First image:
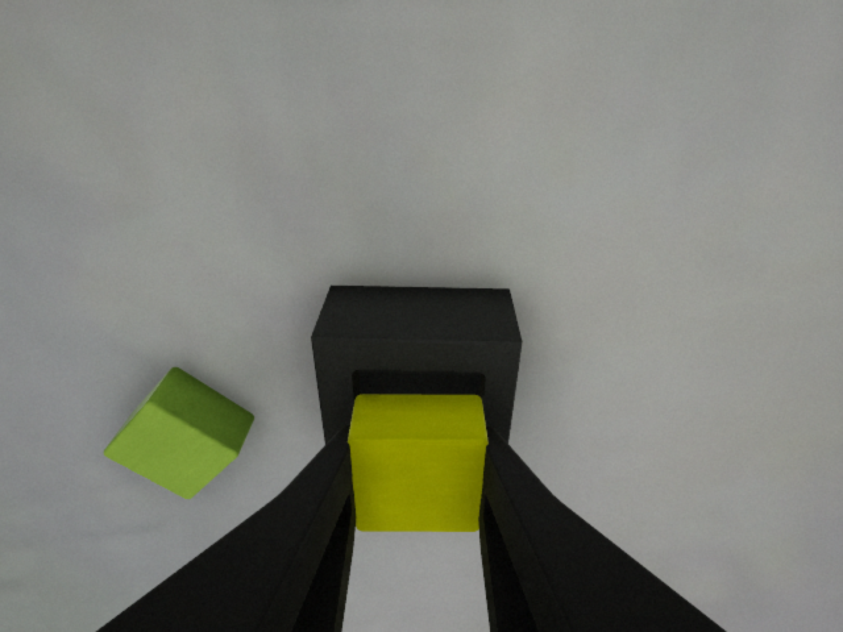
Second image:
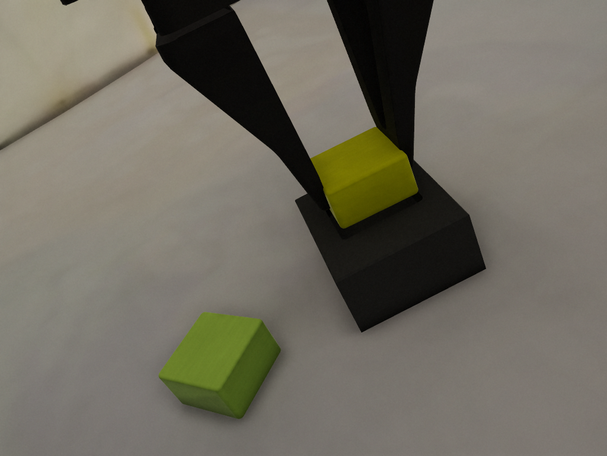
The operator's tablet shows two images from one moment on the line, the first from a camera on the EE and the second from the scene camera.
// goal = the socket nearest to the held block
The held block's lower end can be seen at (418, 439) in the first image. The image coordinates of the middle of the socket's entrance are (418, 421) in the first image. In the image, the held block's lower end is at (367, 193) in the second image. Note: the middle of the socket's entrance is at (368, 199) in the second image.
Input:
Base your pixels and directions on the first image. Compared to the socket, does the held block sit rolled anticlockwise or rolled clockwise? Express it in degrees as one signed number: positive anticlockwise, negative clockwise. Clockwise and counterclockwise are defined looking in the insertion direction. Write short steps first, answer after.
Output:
Across its leading end, its midline runs from (358, 439) to (478, 439)
Matched to the socket, that would run from (358, 438) to (478, 439)
So it's rolled about 0°
So: 0
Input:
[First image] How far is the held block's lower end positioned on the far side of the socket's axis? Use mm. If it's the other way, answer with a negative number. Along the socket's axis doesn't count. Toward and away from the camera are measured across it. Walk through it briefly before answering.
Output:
The first image: leading end at (418, 439), socket at (418, 421)
The second image: leading end at (367, 193), socket at (368, 199)
Let g be the gap along the axis, d the offset away from the first image's camera, and s the offset to the right in the first image
s ≈ 0.3 mm
In the first image it looks 4.2 mm out along the axis: 0.69 g + 0.72 d = 4.2
In the second image it looks 1.9 mm out along the axis: 0.83 g - 0.55 d + 0.05 s = 1.9
Solving: g = 3.8 mm, d = 2.2 mm
So: +2.2
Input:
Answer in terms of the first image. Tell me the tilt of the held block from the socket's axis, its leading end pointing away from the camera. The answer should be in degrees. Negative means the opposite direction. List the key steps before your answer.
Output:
Leading end at (418, 439)
10 mm back along its center line: (418, 472)
If it were straight, that would be at (416, 473)
The difference has a component of 0.7 px nearer to the camera
At about 3.12 px/mm, that's 0.7 / 3.12 = 0.2 mm
Its back end leans asin(0.2 / 10) = 1° that way, so its leading end points further from the camera
So: +1
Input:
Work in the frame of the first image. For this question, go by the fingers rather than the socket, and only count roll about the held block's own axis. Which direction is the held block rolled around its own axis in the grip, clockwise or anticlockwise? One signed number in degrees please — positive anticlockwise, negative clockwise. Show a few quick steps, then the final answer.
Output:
Across its leading end, its midline runs from (358, 439) to (478, 439)
Square in the fingers, that would run from (358, 438) to (478, 439)
So it's rolled about 0°
So: 0
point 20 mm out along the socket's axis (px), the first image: (414, 489)
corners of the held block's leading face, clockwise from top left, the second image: (320, 193), (389, 159), (420, 192), (342, 231)
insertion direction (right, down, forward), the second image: [0.39, 0.74, 0.55]
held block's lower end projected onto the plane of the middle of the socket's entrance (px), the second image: (370, 201)
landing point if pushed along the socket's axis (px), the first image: (419, 427)
